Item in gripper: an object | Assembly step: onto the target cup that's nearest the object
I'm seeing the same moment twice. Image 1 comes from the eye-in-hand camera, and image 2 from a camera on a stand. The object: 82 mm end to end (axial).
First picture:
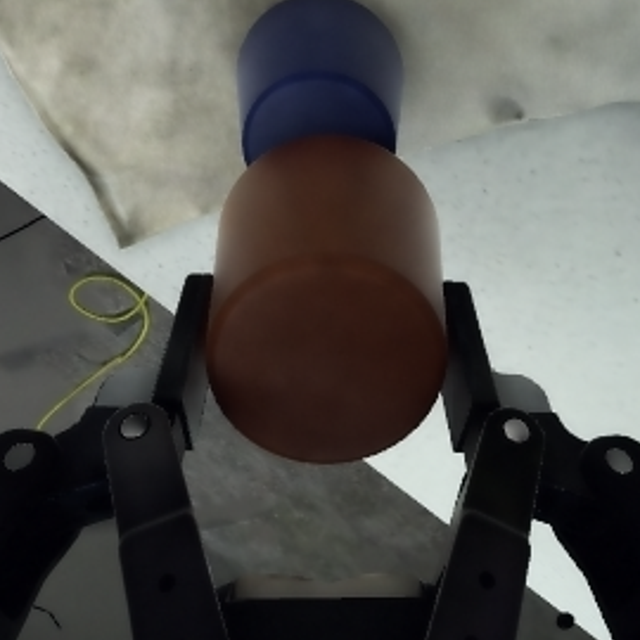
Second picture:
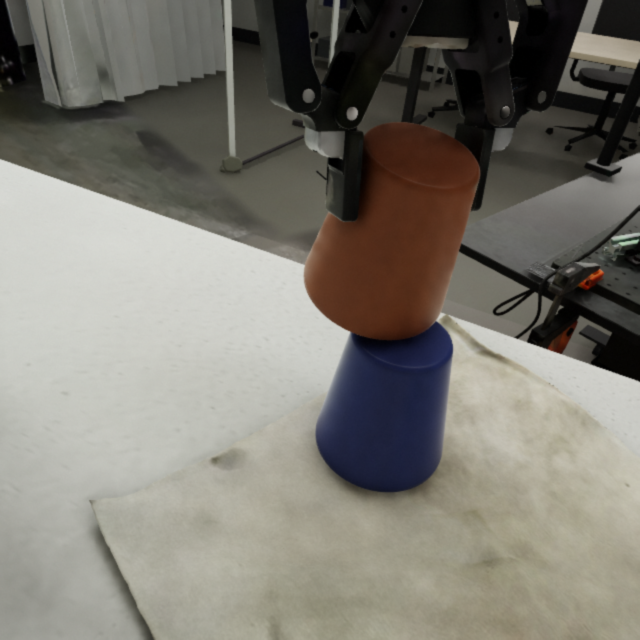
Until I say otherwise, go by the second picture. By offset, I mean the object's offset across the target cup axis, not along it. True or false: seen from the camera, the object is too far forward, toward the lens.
False

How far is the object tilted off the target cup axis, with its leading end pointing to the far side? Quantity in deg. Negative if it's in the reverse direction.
10

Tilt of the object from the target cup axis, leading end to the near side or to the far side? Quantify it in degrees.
far side, 10°

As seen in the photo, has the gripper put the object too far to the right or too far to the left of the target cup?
It has put it too far to the left.

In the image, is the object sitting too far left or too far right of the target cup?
Left

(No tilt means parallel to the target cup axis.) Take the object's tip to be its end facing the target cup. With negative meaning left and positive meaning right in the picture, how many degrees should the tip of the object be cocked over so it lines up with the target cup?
8°

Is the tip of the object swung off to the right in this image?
No.
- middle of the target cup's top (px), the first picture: (319, 149)
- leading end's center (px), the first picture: (329, 243)
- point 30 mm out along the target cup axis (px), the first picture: (319, 188)
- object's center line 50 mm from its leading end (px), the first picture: (328, 305)
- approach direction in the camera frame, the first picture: [-0.05, -0.52, 0.85]
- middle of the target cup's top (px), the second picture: (402, 334)
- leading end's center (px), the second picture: (373, 285)
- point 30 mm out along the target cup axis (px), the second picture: (414, 287)
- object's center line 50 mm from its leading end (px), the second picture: (400, 211)
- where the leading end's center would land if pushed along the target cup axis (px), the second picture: (370, 302)
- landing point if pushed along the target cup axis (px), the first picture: (329, 226)
